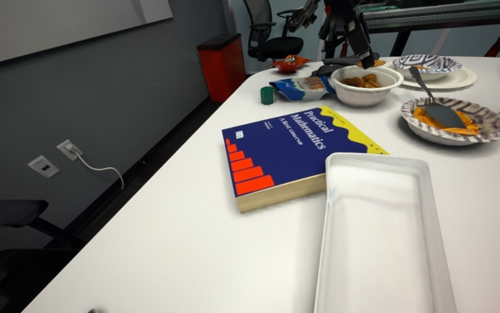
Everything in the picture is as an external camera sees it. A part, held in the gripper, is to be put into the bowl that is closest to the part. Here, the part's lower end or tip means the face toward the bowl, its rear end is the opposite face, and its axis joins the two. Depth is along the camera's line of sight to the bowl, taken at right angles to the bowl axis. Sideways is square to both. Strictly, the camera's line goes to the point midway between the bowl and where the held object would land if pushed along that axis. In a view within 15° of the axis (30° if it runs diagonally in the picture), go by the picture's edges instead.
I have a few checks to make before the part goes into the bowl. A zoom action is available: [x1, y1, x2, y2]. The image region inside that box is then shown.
[270, 10, 420, 160]
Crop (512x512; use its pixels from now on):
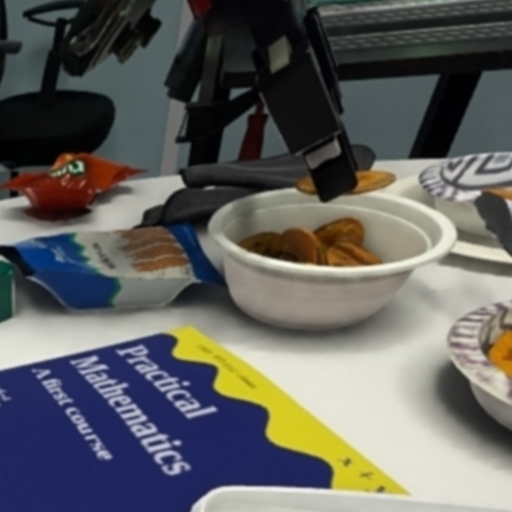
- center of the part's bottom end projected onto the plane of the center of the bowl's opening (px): (328,229)

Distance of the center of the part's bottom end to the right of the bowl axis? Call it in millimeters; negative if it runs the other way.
3.2

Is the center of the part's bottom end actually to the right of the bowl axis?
yes
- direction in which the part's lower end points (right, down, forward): [0.26, 0.68, 0.69]
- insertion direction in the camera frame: [0.12, 0.71, 0.69]
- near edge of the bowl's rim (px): (311,264)

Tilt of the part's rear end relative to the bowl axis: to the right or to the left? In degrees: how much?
left, 6°

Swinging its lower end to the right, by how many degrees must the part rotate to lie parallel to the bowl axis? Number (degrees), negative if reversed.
-6
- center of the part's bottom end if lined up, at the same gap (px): (338,181)

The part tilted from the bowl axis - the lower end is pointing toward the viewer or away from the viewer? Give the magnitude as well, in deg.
away, 6°
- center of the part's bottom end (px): (342,186)
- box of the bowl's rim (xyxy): [220, 190, 443, 266]

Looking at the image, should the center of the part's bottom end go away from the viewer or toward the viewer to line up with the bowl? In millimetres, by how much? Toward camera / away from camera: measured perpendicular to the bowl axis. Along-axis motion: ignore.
Hard to tell from this view: probably between 7.0 mm away and 18.0 mm away. A closer look or another angle would help.
